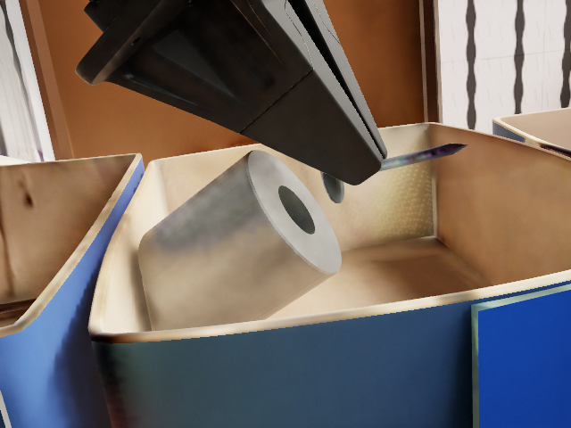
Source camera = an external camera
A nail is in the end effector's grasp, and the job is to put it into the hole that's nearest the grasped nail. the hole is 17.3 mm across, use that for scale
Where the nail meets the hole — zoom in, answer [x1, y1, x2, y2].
[210, 0, 540, 330]
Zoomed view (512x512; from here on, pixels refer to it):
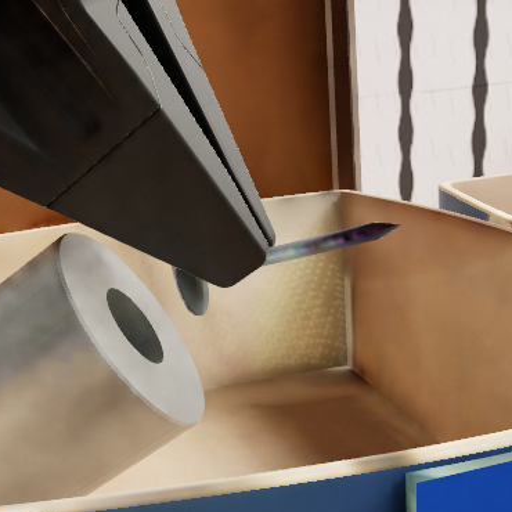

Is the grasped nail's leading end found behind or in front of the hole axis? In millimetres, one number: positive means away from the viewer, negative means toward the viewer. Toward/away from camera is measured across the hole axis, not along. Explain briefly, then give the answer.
Leading end at (183, 275), hole at (135, 325)
Gap along the axis ≈ 12.5 mm
Pushed straight in, it lands at (132, 312)
Its miss has a component of 4.6 px away from the viewer
Scale that way ≈ 1.64 px/mm
Offset = 4.6 / 1.64 = 2.8 mm
Answer: 2.8

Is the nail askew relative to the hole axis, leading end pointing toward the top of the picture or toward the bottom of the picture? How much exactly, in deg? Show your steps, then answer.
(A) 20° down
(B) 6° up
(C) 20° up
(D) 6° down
Leading end at (183, 275)
30 mm back along its center line: (339, 237)
If it were straight, that would be at (316, 179)
The difference has a component of 59.7 px toward the bottom of the picture
At about 5.67 px/mm, that's 59.7 / 5.67 = 10.5 mm
Its back end leans asin(10.5 / 30) = 20° that way, so its leading end points toward the top of the picture
Answer: C

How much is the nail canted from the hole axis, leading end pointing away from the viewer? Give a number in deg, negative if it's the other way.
7
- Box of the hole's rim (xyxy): [106, 287, 163, 363]
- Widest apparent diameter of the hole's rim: 91 px
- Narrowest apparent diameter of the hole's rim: 29 px
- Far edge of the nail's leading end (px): (196, 268)
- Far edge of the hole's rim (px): (146, 317)
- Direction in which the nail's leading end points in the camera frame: [-0.88, 0.20, 0.42]
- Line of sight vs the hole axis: 72°
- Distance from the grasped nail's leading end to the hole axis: 3.6 mm
